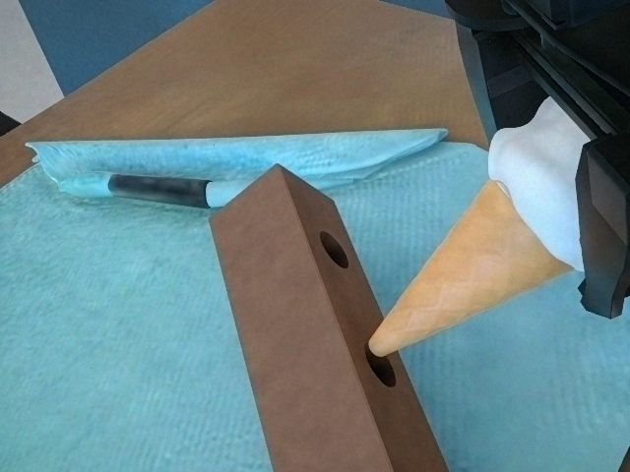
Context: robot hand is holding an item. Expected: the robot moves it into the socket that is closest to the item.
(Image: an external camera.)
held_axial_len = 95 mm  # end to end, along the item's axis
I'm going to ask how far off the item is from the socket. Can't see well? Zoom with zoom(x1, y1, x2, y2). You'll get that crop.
zoom(300, 150, 580, 430)
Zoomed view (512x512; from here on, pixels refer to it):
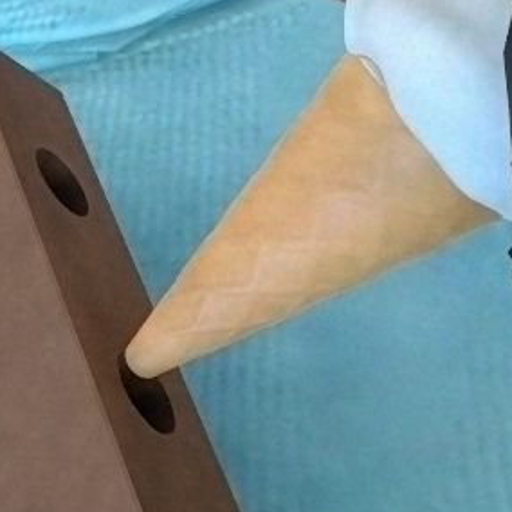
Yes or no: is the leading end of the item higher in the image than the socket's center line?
Yes
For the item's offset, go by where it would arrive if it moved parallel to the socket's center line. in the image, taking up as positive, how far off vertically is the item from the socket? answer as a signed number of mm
+4 mm
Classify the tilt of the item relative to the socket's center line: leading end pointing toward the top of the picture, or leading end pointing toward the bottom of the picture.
Down
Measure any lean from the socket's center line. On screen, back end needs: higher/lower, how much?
Lower, 6°
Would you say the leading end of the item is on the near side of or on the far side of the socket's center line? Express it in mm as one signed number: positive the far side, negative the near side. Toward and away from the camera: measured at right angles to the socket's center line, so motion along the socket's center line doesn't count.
-6
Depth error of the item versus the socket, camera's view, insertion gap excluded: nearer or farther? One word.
nearer
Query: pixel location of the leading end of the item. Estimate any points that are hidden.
(132, 368)
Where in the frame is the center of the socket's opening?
(146, 392)
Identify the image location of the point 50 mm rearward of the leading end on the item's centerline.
(406, 146)
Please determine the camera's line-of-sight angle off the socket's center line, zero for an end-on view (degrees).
68°
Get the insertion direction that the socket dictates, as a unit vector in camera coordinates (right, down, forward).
[-0.75, 0.56, 0.35]
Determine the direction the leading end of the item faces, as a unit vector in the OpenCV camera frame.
[-0.70, 0.64, 0.31]
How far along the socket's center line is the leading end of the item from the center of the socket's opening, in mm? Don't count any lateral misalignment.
3 mm
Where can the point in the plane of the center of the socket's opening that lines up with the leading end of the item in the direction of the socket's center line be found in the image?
(118, 376)
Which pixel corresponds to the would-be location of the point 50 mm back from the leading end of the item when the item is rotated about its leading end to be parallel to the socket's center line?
(432, 180)
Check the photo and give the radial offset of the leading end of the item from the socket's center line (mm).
8 mm
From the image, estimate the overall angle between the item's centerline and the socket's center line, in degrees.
6°
